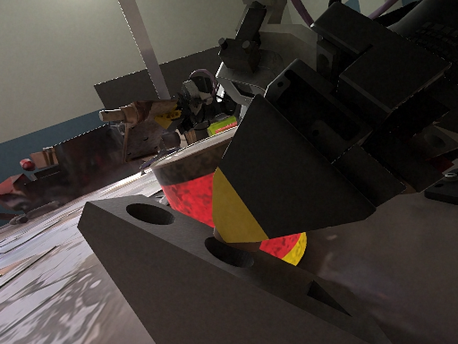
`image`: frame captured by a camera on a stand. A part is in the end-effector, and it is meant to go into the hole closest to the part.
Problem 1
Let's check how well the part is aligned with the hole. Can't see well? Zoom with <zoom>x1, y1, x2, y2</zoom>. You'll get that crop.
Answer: <zoom>170, 190, 290, 310</zoom>
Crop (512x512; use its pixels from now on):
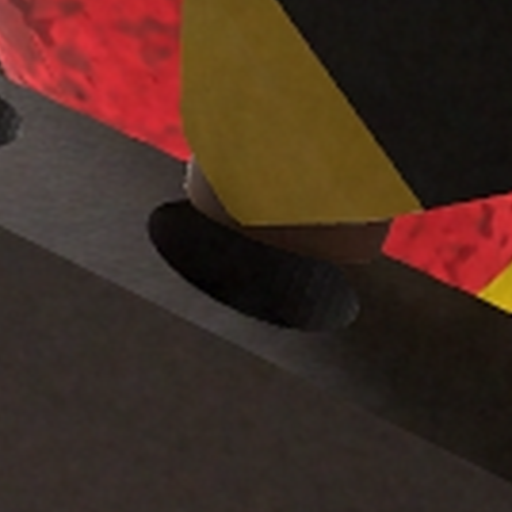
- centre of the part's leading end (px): (279, 224)
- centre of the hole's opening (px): (252, 258)
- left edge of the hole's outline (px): (151, 211)
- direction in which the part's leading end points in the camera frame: [-0.30, 0.95, -0.12]
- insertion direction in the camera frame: [-0.36, 0.93, 0.04]
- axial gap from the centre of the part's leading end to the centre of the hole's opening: 6 mm
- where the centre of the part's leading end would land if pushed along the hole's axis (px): (263, 264)
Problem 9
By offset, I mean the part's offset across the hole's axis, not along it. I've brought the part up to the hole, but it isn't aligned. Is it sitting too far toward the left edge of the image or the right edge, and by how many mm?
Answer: The right edge, 2 mm
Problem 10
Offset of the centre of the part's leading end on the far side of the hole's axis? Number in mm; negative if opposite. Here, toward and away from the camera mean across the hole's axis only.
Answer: 0
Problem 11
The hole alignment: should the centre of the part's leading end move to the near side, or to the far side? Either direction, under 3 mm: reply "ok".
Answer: ok
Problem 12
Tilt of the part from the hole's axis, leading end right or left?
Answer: right
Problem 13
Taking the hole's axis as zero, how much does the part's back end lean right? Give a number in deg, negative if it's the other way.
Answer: -5
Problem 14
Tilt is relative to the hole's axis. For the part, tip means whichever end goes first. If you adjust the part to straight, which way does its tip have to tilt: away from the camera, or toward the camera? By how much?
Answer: Away from the camera, 9 degrees
